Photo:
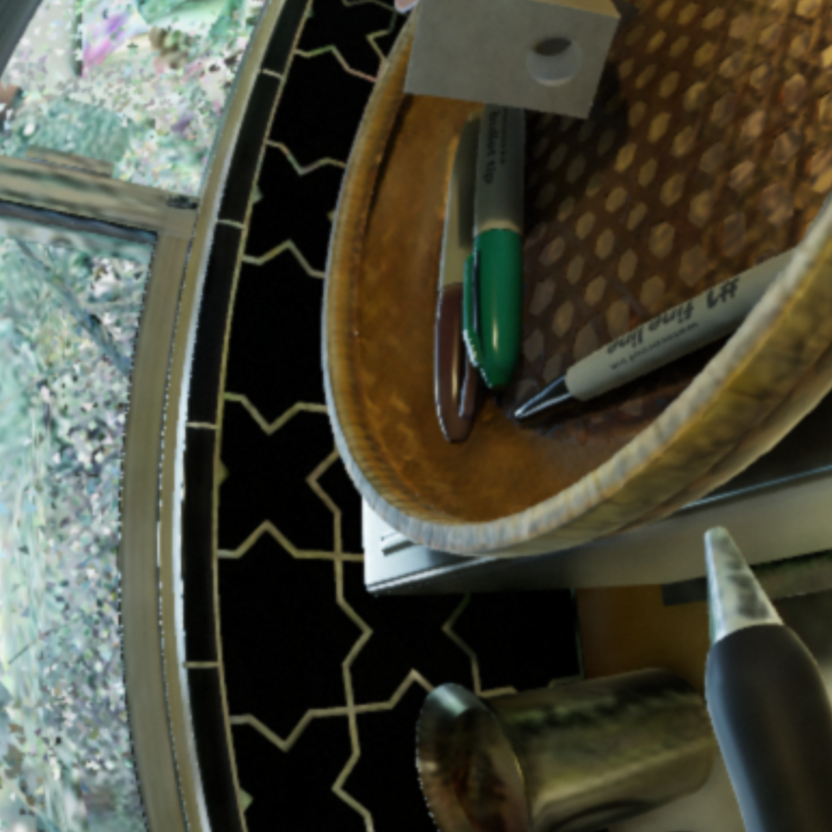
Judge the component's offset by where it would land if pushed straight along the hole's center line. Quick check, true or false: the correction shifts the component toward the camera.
True
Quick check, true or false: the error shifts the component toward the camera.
False
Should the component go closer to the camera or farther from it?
Closer
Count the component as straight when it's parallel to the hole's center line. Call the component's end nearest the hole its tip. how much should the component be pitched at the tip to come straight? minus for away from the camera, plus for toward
+6.2°
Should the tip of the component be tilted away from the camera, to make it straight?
No
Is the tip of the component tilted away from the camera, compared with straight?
Yes
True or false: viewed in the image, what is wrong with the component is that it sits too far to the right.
True
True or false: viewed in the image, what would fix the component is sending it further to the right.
False
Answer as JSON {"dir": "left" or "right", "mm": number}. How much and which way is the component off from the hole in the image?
{"dir": "right", "mm": 6.3}
